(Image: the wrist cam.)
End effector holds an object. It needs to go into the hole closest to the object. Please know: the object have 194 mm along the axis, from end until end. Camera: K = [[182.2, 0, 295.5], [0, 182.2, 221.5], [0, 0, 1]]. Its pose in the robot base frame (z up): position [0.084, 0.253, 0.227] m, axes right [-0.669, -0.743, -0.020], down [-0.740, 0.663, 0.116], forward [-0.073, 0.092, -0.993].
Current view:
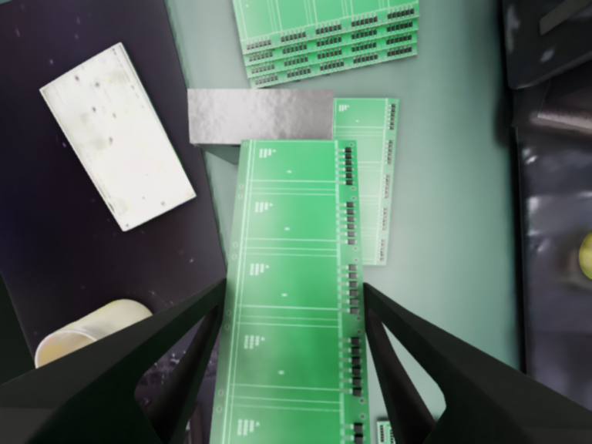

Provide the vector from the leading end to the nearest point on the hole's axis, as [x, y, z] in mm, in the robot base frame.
[21.1, 22.4, -20.1]
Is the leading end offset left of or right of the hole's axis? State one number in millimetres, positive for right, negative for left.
28.1
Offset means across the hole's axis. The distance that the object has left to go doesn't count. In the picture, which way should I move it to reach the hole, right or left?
left
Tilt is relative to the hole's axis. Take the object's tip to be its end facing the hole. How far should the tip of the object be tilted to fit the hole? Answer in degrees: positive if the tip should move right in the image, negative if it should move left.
-2°
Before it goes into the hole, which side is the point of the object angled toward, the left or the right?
It's angled toward the right.
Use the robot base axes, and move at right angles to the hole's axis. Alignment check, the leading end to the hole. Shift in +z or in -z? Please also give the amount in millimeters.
Unclear from this view: somewhere between 25.0 mm -z and 15.0 mm -z. A closer look or another angle would help.
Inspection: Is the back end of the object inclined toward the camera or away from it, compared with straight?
The back end is inclined 19° toward the camera.
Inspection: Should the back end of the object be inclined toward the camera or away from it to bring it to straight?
The back end should be inclined 19° away from the camera.
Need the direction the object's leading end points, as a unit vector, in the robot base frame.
[0.69, -0.65, -0.33]
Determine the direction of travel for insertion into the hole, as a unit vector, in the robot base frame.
[0.73, -0.69, 0.00]
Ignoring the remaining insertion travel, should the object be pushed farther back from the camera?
Yes.
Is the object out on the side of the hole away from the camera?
No
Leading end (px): [298, 140]
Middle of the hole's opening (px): [260, 146]
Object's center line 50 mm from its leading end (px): [296, 209]
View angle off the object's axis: 54°
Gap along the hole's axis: 1.1 mm
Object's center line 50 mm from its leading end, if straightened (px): [296, 211]
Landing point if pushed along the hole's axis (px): [298, 138]
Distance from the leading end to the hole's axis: 36.7 mm
